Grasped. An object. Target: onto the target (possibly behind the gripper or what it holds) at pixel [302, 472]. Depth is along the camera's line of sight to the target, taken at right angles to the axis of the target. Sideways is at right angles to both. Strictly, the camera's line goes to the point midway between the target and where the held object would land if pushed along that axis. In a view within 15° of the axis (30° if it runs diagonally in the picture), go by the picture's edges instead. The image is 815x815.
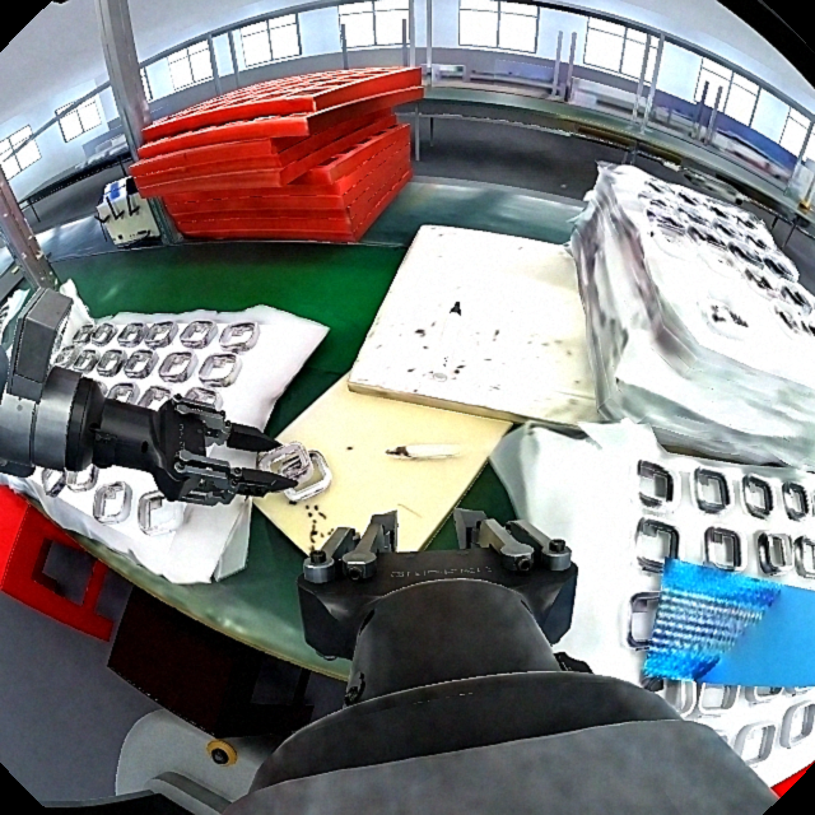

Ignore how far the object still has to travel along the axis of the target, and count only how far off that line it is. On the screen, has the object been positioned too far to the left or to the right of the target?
It has been positioned too far to the left.
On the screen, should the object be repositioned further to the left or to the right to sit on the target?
It should be repositioned further to the right.
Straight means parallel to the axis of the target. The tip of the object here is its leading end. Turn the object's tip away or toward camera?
away
